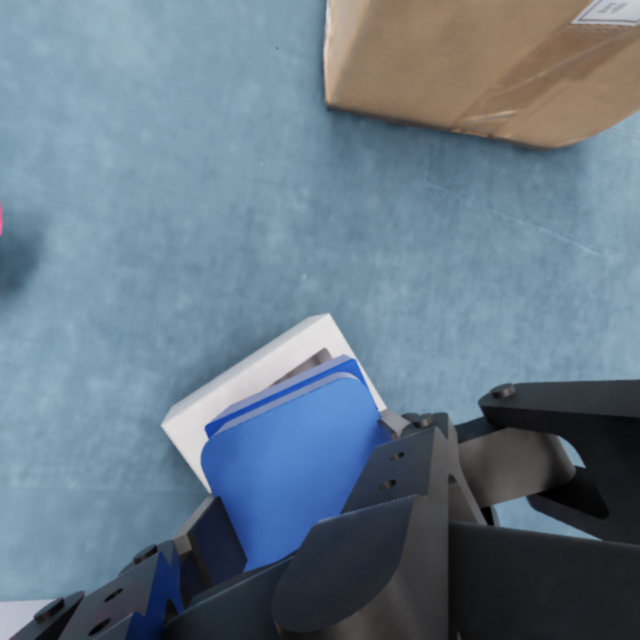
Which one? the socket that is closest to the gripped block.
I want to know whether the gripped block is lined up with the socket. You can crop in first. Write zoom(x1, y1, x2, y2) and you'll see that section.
zoom(140, 250, 470, 580)
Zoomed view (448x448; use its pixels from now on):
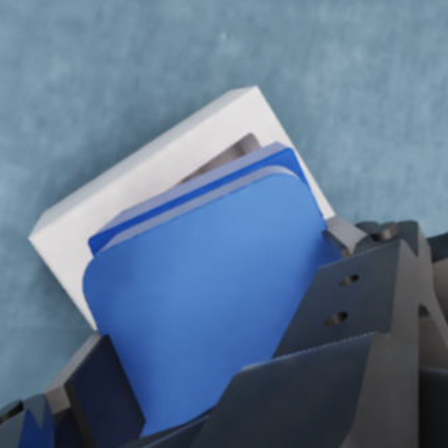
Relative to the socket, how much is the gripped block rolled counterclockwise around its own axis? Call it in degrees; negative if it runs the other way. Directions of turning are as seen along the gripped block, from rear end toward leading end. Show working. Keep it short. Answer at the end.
Across its leading end, its midline runs from [153, 294] to [314, 219]
Matched to the socket, that would run from [160, 306] to [308, 207]
So it's rolled about 9° clockwise
Answer: -9
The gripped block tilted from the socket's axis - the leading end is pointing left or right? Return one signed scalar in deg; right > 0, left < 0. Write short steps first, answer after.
Leading end at [235, 256]
50 mm back along its center line: [235, 315]
If it were straight, that would be at [288, 315]
The difference has a component of 50.8 px left
At about 3.7 px/mm, that's 50.8 / 3.7 = 13.7 mm
Its rear end leans asin(13.7 / 50) = 16° that way, so its leading end points right
Answer: 16
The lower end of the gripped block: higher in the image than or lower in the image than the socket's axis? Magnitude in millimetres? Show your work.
Leading end at [235, 256], socket at [228, 246]
Gap along the axis ≈ 14.5 mm
Pushed straight in, it lands at [224, 245]
Its miss has a component of 0.9 px up in the image
Scale that way ≈ 2.55 px/mm
Offset = 0.9 / 2.55 = 0.4 mm
Answer: higher, 0.4 mm
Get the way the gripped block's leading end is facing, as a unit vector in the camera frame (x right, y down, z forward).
[-0.02, 0.06, 1.00]
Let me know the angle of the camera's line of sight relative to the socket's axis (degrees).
22 deg
